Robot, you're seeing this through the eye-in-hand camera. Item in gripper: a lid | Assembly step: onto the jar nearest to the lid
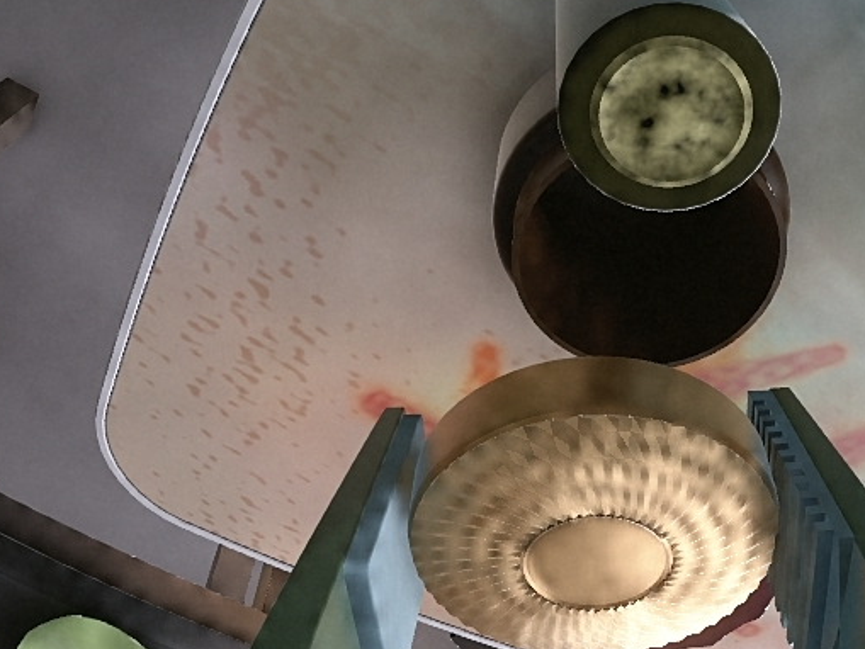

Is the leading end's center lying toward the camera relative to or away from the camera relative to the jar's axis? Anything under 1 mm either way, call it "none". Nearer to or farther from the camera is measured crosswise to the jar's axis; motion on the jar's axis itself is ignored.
away
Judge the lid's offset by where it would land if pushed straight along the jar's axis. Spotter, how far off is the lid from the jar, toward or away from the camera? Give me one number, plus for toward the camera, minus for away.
-22 mm
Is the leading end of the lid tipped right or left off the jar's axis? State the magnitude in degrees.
0°
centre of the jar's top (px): (651,260)
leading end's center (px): (592,496)
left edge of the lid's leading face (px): (420,513)
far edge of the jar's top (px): (660,370)
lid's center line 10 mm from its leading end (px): (595,545)
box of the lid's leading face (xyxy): [415, 354, 768, 602]
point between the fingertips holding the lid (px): (590,466)
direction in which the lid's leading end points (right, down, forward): [-0.05, -0.61, 0.79]
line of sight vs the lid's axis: 46°
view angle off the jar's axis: 31°
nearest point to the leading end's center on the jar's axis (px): (673,377)
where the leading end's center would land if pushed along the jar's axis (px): (584,371)
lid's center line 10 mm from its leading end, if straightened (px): (595,545)
